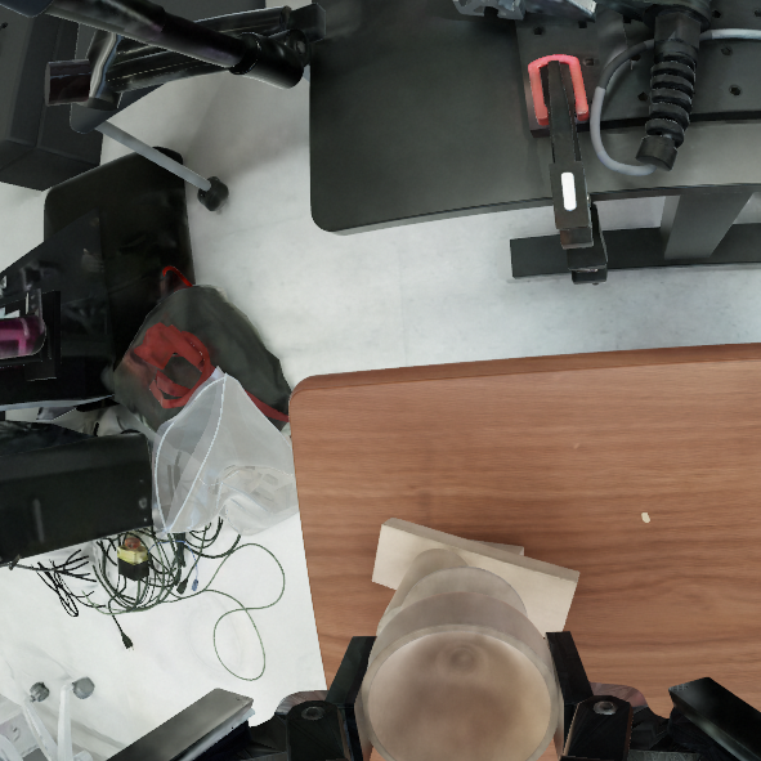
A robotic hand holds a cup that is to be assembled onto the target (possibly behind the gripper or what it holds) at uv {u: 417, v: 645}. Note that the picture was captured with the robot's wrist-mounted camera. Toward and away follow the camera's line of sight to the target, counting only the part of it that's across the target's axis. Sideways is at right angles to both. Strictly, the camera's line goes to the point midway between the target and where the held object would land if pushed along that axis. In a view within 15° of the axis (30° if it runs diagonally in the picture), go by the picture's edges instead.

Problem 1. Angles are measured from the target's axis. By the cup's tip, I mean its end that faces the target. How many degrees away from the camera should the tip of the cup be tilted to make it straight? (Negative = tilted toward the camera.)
-12°
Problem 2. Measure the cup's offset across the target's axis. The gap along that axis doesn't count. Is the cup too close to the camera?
Yes.
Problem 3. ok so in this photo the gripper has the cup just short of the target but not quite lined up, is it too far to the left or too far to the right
too far to the right
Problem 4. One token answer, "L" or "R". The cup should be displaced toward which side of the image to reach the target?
L
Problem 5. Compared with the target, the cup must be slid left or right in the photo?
Left
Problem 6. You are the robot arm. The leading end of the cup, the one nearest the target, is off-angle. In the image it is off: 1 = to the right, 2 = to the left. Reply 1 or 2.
2
